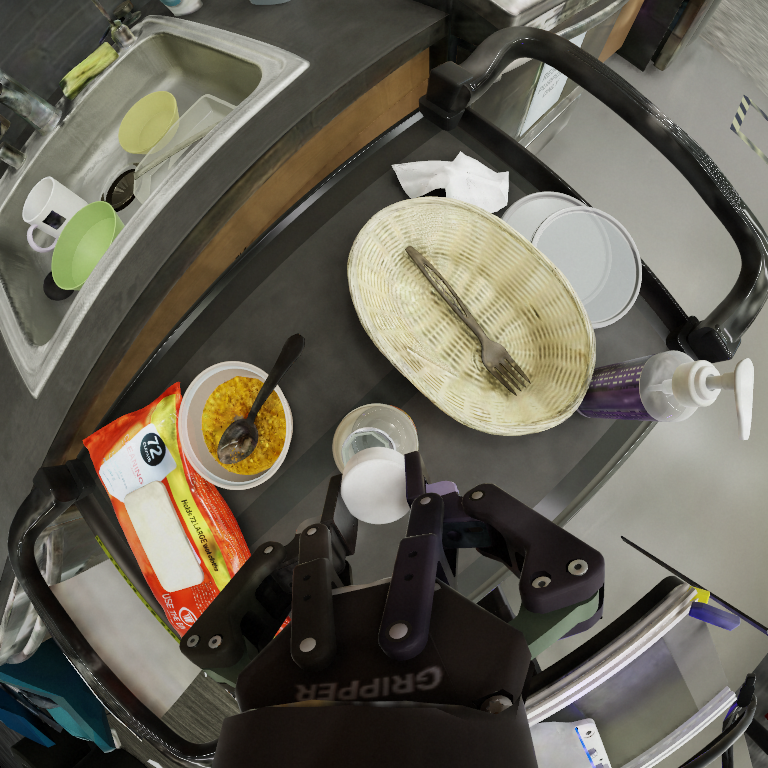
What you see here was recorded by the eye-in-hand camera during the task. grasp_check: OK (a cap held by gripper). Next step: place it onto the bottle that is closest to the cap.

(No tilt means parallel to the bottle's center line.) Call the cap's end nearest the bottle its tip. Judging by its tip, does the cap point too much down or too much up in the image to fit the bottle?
up

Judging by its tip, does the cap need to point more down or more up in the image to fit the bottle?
down

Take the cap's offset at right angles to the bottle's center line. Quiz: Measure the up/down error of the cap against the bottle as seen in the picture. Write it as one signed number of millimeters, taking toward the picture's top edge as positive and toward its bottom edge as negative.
-6.1 mm

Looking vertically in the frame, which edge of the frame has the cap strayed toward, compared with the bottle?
The bottom edge

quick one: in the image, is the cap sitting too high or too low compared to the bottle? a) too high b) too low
b

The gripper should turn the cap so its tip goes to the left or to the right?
So the tip goes to the right.

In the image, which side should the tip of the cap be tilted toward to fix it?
Right

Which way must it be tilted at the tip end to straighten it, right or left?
right

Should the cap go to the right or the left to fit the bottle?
It should go to the left.

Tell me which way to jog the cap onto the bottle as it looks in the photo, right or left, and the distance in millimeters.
Left, 11.5 millimeters
